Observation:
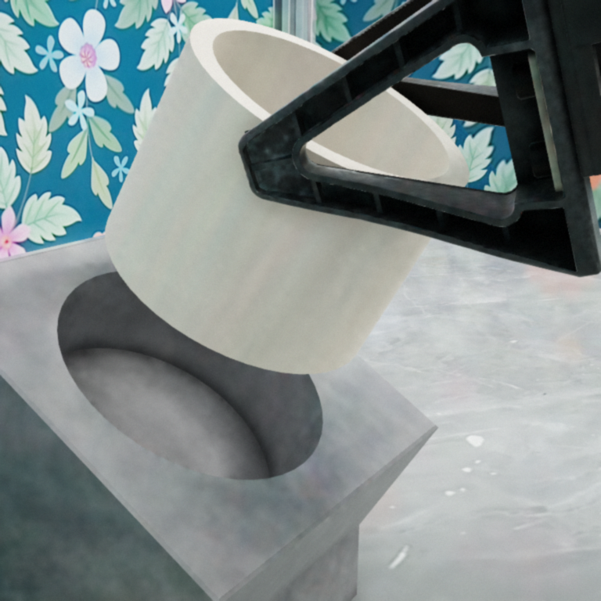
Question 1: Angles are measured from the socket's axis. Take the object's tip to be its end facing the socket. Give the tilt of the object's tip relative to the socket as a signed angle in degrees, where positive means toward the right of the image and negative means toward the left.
+2°

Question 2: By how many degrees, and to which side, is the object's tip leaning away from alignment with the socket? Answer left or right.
2 degrees, right

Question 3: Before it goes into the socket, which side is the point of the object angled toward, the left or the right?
It's angled toward the right.

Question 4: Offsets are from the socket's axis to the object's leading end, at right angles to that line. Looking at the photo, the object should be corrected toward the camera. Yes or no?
Yes
